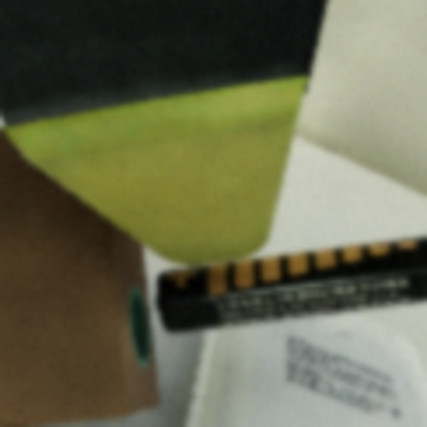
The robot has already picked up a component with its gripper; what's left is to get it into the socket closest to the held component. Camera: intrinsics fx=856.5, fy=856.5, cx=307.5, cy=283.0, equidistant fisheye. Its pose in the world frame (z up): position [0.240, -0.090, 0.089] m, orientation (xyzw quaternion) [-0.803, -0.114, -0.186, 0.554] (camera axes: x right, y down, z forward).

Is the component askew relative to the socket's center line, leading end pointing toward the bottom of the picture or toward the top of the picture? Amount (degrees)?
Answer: 1 degree down
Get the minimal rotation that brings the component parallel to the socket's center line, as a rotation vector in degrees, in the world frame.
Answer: [-2, 2, 3]
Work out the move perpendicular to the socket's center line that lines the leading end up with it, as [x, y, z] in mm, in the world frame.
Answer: [1.9, -0.1, -3.0]
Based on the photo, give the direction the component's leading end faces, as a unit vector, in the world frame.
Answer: [-0.83, 0.06, -0.56]
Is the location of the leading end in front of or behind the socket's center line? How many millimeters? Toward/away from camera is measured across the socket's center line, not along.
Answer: Hard to tell from this view: somewhere between 4.0 mm in front and 7.0 mm behind. A closer look or another angle would help.
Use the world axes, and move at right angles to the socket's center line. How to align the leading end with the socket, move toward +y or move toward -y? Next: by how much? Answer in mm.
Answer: 0.1 mm -y
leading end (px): [157, 304]
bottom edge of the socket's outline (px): [144, 361]
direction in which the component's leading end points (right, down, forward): [-0.99, 0.13, 0.09]
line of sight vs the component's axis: 75 degrees
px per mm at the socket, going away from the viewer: 1.4
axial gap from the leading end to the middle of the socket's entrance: 3.6 mm
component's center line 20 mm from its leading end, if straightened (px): [282, 289]
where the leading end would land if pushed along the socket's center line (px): [135, 306]
